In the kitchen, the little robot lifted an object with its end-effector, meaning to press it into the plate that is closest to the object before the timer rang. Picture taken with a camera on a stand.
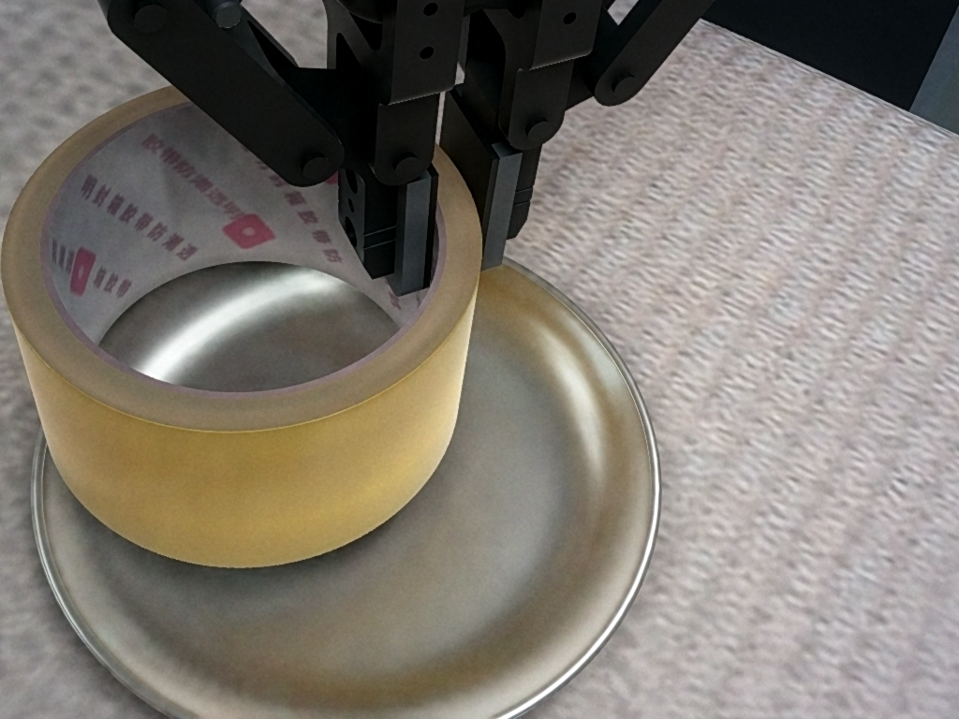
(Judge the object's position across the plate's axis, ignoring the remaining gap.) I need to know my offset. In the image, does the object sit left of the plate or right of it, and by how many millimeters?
Left of it, 21.2 mm
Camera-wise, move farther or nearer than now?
Nearer
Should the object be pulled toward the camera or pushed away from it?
pulled
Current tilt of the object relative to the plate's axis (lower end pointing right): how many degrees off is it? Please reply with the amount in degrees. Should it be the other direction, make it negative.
-1
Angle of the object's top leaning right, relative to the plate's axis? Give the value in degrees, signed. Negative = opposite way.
1
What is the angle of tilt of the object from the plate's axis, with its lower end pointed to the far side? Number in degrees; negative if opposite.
-1
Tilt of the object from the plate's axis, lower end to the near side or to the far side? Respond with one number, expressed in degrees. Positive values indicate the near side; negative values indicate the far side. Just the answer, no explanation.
1
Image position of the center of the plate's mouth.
[353, 453]
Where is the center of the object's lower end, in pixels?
[255, 386]
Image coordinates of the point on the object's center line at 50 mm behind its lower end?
[247, 240]
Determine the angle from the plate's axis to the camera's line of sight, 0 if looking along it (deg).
31 degrees
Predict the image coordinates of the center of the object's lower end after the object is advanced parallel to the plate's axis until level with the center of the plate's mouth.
[256, 394]
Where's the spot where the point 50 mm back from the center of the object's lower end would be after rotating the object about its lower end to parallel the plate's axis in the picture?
[242, 242]
